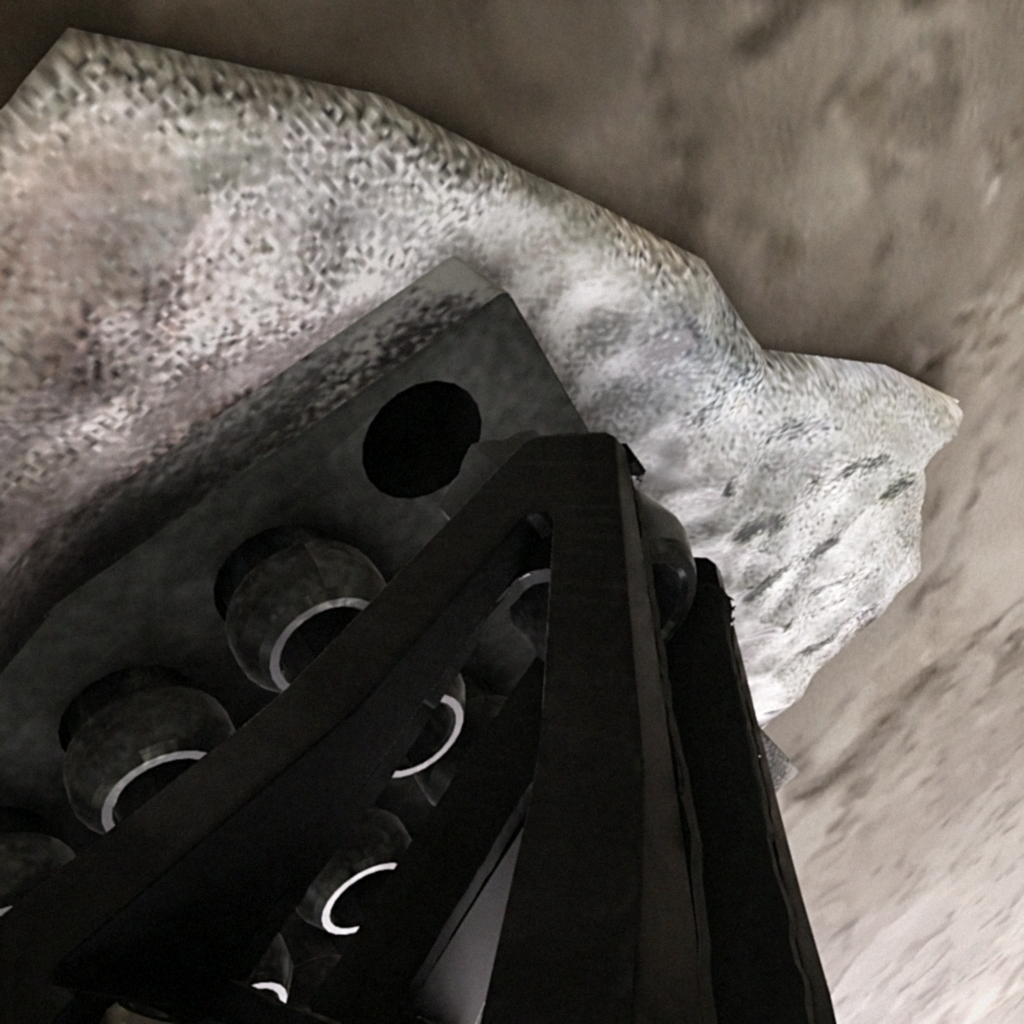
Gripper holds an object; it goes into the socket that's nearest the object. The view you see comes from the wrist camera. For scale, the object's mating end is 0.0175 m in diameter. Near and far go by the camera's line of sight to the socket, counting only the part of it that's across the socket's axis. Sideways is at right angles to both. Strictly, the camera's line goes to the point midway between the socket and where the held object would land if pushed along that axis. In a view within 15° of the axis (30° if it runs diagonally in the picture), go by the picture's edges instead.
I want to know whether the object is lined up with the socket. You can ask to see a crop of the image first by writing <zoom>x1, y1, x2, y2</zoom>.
<zoom>290, 220, 650, 580</zoom>
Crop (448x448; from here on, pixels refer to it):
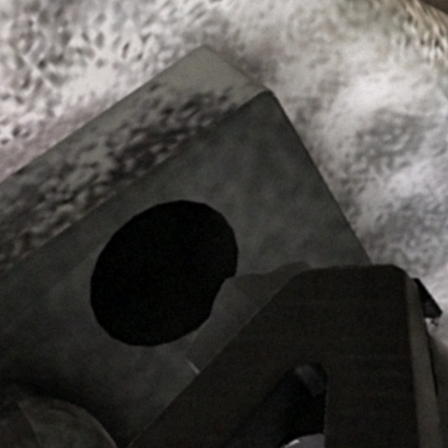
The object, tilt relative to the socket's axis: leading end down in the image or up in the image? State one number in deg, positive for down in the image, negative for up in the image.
2
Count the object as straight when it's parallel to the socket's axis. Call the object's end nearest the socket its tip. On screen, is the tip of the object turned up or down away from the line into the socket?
down
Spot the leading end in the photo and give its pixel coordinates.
x=258, y=332
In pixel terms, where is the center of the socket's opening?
x=165, y=275
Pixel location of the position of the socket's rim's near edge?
x=118, y=228
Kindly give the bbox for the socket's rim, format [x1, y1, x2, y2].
[90, 200, 237, 346]
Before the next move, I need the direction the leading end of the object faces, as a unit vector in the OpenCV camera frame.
[-0.54, -0.50, 0.67]
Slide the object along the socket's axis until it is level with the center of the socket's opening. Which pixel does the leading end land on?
x=177, y=253
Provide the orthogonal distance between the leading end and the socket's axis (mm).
3
